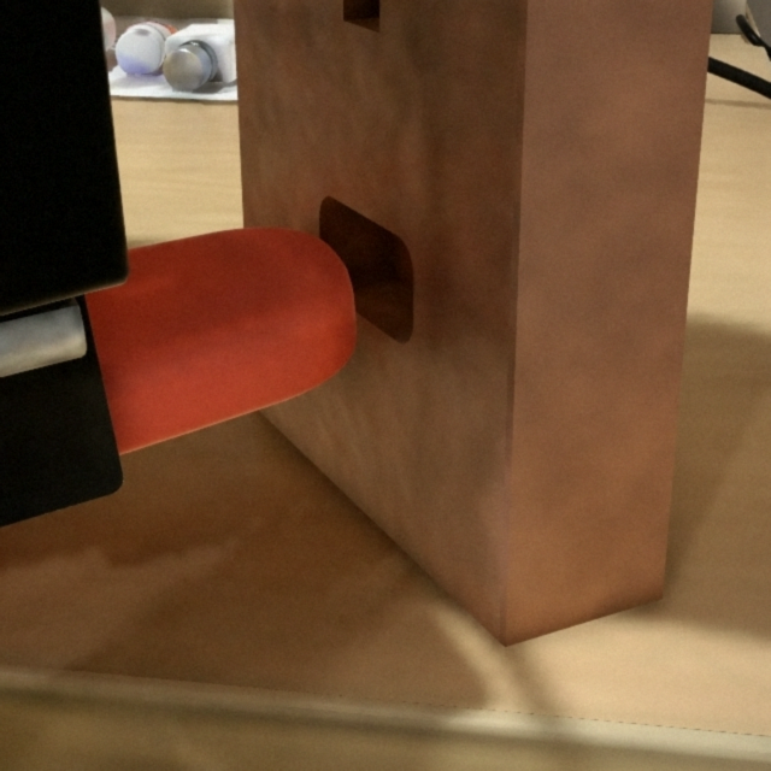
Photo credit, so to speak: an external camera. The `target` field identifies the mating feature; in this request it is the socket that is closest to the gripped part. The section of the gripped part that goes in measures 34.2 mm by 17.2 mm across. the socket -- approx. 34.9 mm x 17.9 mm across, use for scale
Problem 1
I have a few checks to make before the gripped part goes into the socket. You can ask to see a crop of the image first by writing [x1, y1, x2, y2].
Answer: [0, 0, 480, 480]
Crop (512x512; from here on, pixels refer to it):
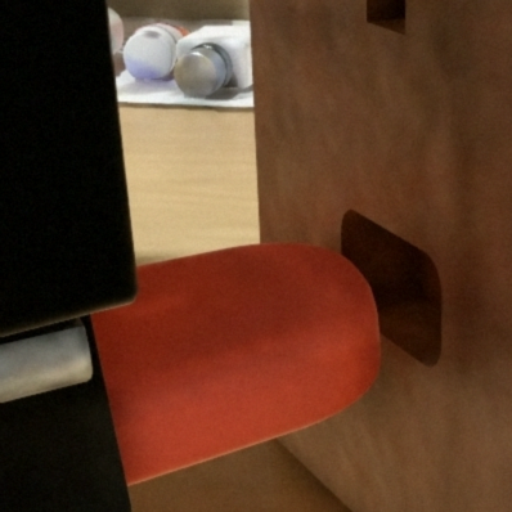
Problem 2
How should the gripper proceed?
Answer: Tilt the gripped part's tail end 4° toward the top of the picture and 8° to the near side, pivoting on its leading end. Turn it 10° counterclockwise, as seen from its tail end. Move the gripped part 3 mm toward the top of the picture and 5 mm to the near side. Then guide it straight in.
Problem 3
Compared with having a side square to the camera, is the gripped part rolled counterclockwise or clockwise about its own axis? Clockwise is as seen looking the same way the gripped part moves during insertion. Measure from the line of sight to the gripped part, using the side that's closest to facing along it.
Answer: Clockwise
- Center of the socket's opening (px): (388, 285)
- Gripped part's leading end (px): (366, 310)
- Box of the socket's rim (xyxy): [341, 211, 441, 366]
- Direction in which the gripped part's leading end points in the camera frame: [0.92, -0.26, 0.28]
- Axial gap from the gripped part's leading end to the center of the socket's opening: 2 mm
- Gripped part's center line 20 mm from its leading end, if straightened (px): (248, 331)
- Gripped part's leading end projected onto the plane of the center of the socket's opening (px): (378, 308)
